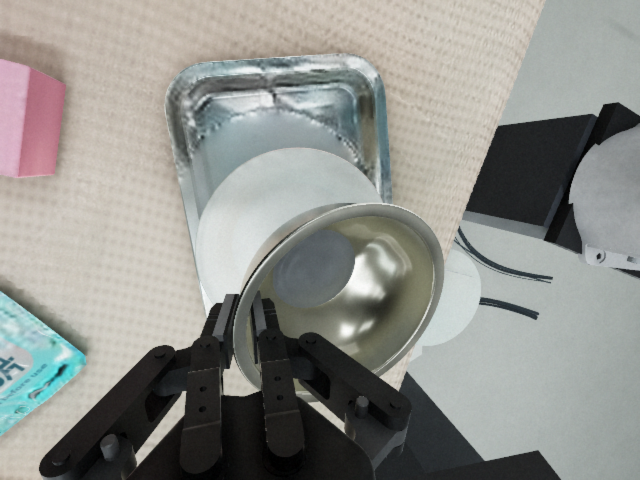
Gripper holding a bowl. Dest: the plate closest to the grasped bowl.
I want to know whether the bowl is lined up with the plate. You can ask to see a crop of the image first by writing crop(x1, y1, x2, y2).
crop(60, 60, 410, 410)
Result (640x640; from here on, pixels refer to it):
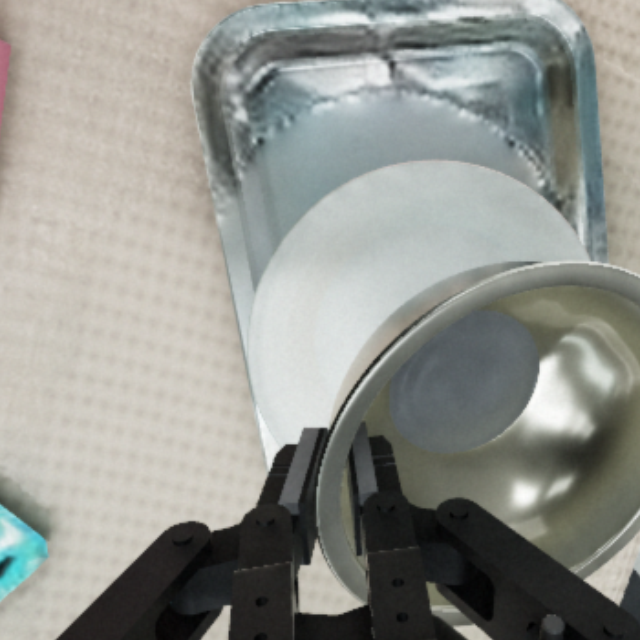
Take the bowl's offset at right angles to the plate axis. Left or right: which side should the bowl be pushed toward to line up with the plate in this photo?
right
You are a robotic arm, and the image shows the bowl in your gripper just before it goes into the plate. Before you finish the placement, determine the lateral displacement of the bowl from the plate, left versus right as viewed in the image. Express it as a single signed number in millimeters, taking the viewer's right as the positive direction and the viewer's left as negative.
-7 mm
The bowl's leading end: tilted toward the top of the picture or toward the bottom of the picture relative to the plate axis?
Up
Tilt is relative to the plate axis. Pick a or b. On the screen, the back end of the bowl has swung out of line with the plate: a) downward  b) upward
a
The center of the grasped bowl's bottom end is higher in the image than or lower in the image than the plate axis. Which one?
Higher
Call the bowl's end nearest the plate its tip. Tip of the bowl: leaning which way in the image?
Left
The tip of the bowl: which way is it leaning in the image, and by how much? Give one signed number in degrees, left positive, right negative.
9°
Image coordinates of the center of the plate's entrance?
(440, 348)
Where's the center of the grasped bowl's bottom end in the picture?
(466, 383)
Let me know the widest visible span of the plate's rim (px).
345
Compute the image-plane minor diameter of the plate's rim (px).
325
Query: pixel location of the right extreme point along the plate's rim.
(598, 338)
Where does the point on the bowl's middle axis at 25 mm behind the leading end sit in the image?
(493, 418)
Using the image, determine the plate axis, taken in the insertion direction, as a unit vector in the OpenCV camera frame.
[-0.26, -0.21, 0.94]
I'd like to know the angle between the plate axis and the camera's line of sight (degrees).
18
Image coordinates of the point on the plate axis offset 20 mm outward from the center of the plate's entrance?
(448, 358)
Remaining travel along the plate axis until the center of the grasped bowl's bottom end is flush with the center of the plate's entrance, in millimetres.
Can't tell exactly from this far: about 64 to 98 mm. A closer look would help.
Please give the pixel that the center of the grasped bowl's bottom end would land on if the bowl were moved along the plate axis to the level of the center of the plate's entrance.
(427, 336)
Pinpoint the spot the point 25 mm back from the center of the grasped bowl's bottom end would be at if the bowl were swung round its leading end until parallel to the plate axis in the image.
(483, 404)
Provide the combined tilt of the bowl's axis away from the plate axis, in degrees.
16
